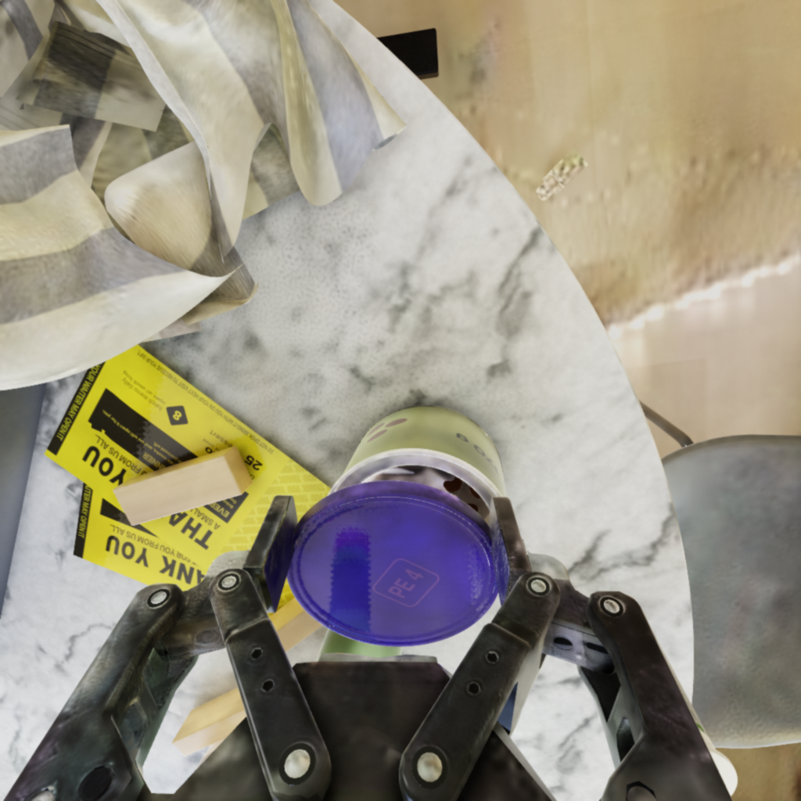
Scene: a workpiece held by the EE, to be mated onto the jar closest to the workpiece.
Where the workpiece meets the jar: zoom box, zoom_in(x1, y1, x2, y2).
zoom_in(220, 390, 610, 780)
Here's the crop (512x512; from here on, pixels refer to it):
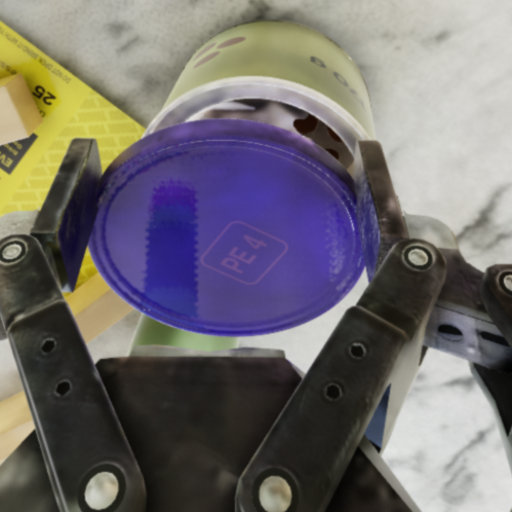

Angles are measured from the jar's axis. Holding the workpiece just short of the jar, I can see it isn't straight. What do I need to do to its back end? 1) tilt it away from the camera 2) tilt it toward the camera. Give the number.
2

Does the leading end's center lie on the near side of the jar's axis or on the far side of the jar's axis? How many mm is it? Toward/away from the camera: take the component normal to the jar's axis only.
5.4 mm to the far side

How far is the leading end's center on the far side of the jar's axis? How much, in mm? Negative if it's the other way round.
5.4

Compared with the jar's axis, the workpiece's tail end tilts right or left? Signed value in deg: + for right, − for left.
7

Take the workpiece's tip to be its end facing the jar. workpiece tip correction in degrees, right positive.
7

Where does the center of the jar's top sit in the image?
(255, 201)

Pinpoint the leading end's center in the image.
(228, 228)

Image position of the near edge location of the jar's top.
(280, 82)

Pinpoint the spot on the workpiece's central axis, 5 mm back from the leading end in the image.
(227, 241)

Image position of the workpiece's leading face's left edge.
(91, 210)

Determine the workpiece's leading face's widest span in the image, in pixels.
276

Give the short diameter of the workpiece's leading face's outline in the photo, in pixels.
199

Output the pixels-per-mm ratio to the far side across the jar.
2.6

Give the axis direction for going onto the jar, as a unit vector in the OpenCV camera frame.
[0.13, -0.29, 0.95]

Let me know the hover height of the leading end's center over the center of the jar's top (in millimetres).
9.2

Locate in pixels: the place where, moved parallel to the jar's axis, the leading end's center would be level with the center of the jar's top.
(232, 210)
